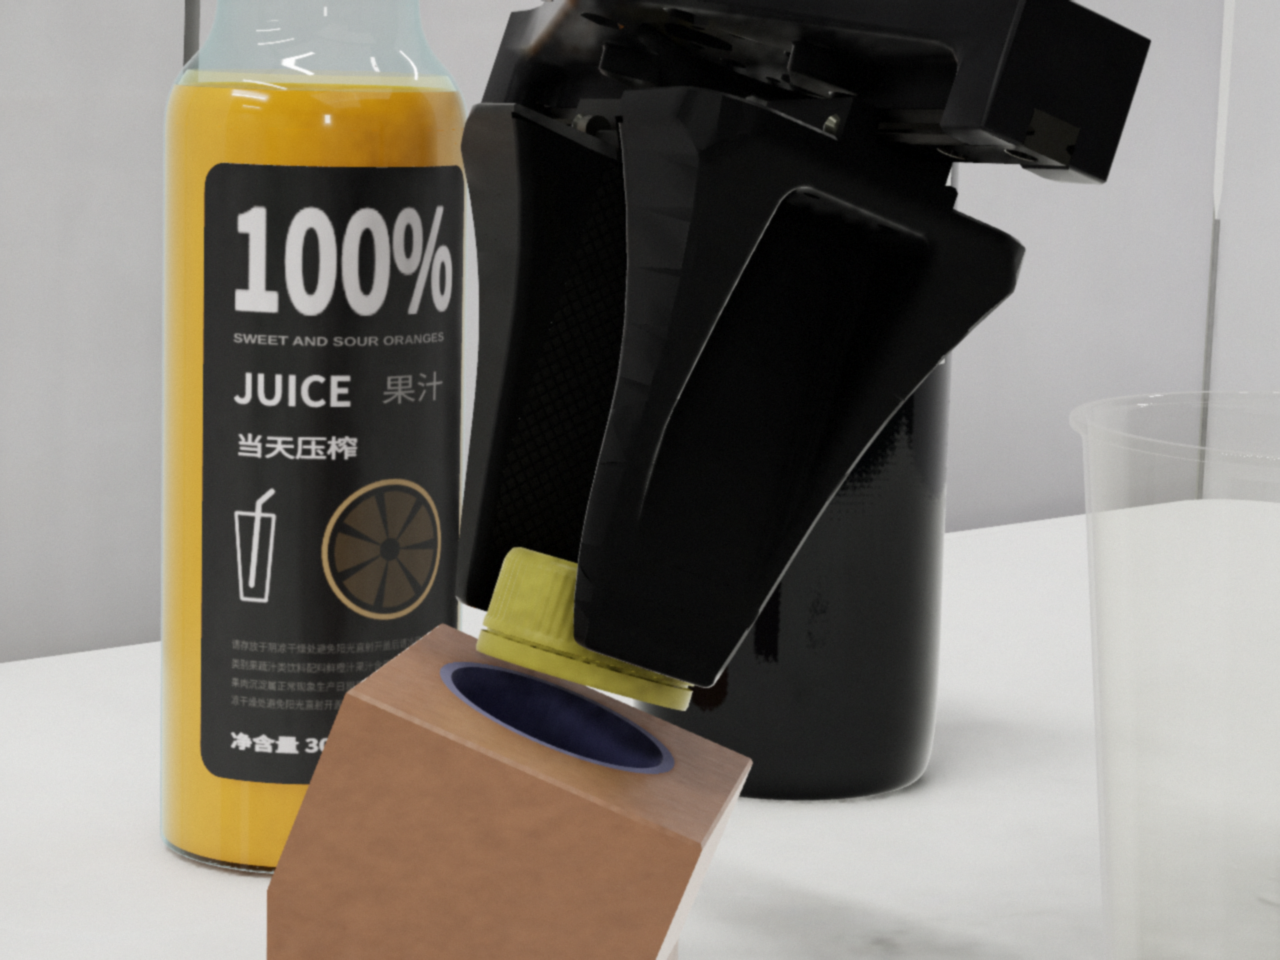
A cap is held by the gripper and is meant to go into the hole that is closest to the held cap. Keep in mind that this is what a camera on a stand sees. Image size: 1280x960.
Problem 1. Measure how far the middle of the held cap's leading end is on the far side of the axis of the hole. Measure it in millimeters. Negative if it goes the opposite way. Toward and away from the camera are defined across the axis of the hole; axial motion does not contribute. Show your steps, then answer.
Leading end at (580, 680), hole at (557, 716)
Gap along the axis ≈ 5.1 mm
Pushed straight in, it lands at (567, 712)
Its miss has a component of 7.4 px farther from the camera
Scale that way ≈ 1.74 px/mm
Offset = 7.4 / 1.74 = 4.3 mm
Final answer: 4.3
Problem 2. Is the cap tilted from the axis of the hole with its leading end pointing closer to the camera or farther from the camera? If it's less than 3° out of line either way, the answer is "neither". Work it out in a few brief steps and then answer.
Leading end at (580, 680)
10 mm back along its center line: (600, 611)
If it were straight, that would be at (607, 615)
The difference has a component of 2.9 px farther from the camera
At about 1.48 px/mm, that's 2.9 / 1.48 = 2.0 mm
Its back end leans asin(2.0 / 10) = 12° that way, so its leading end points closer to the camera
Final answer: Closer
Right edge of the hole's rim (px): (663, 760)
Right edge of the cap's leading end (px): (686, 710)
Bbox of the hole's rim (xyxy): [451, 667, 662, 768]
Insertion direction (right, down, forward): [-0.38, 0.91, 0.16]
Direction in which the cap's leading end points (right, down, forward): [-0.28, 0.96, -0.03]
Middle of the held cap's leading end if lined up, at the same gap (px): (571, 683)
